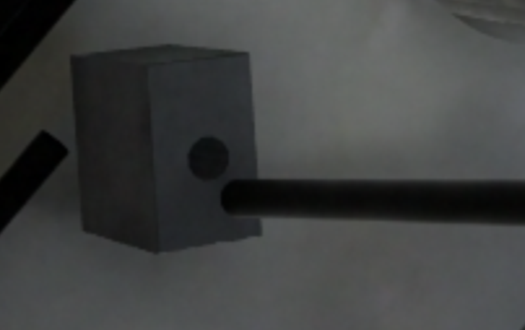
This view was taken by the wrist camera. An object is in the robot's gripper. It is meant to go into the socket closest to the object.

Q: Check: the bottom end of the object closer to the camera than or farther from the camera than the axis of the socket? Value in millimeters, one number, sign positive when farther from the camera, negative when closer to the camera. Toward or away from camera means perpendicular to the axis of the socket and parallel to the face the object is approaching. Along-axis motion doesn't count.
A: 4.4
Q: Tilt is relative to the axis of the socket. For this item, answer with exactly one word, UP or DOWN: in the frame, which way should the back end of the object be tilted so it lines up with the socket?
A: DOWN
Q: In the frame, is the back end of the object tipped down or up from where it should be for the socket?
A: up
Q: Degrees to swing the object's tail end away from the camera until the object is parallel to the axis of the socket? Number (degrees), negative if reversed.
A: -1
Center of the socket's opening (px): (208, 158)
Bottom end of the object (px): (237, 198)
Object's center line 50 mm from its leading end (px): (489, 202)
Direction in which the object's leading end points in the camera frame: [-0.59, 0.11, 0.80]
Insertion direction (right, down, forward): [-0.56, 0.02, 0.83]
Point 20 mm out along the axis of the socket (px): (289, 175)
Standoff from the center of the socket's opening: 0.3 mm
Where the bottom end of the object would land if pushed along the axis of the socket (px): (236, 197)
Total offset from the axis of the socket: 5.6 mm
